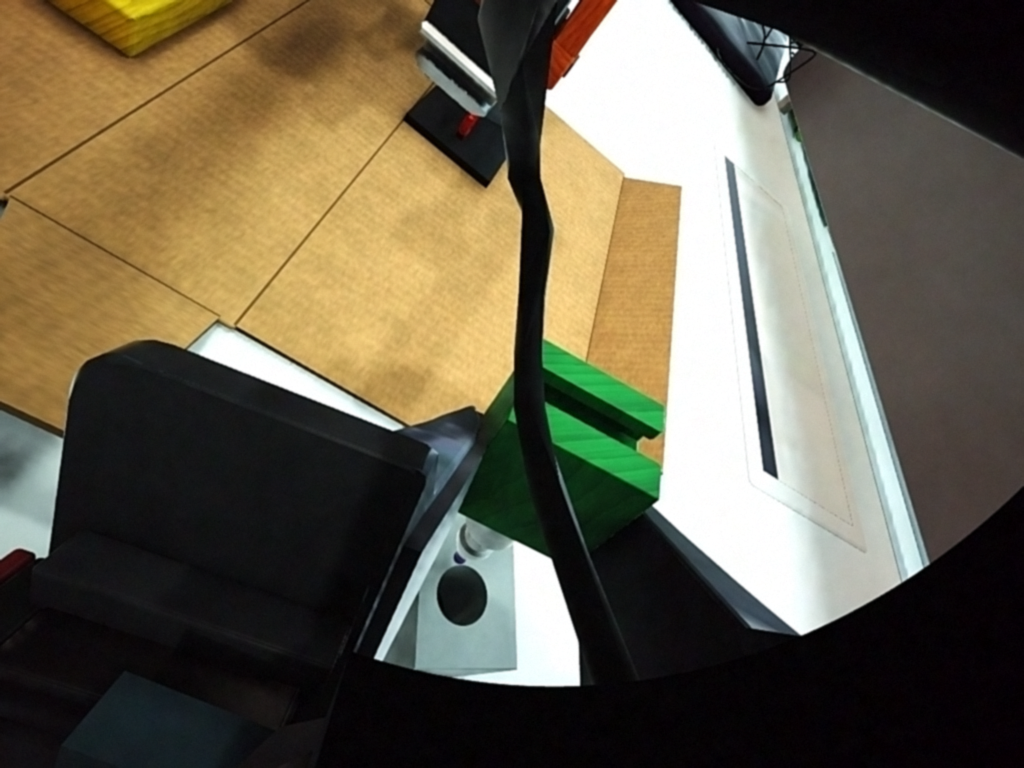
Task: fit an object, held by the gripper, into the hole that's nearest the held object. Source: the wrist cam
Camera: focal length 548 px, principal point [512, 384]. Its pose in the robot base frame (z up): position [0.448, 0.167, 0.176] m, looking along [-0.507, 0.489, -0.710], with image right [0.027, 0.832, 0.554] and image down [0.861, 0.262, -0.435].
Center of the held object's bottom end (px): [457, 559]
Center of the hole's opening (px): [462, 594]
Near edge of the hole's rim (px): [438, 604]
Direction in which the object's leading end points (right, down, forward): [-0.42, 0.60, 0.68]
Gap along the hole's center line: 3.1 mm
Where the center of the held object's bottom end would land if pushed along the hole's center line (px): [452, 562]

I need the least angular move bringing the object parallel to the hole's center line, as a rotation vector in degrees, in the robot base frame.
[-8, 9, 0]

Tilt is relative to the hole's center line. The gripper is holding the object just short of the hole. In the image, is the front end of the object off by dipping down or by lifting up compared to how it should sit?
down

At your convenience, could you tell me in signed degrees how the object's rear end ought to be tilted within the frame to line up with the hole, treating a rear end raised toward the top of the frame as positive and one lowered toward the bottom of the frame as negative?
-11.7°

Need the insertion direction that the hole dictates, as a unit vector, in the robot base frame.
[0.00, 0.00, -1.00]

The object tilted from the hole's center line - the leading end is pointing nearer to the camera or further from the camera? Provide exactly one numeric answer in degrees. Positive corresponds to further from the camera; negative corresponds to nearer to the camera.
3.8

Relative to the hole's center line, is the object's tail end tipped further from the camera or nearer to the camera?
Nearer

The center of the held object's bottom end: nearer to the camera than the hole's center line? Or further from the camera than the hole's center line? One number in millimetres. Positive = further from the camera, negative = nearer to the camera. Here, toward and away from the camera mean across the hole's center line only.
-0.1

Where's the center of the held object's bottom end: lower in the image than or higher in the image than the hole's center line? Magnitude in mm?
Higher, 8.9 mm

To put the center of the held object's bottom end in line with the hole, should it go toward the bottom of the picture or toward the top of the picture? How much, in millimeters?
Down, 8.9 mm

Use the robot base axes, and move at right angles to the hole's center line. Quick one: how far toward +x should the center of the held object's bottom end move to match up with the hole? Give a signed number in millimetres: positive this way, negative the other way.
8.2

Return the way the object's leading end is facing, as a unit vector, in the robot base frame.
[0.16, 0.14, -0.98]
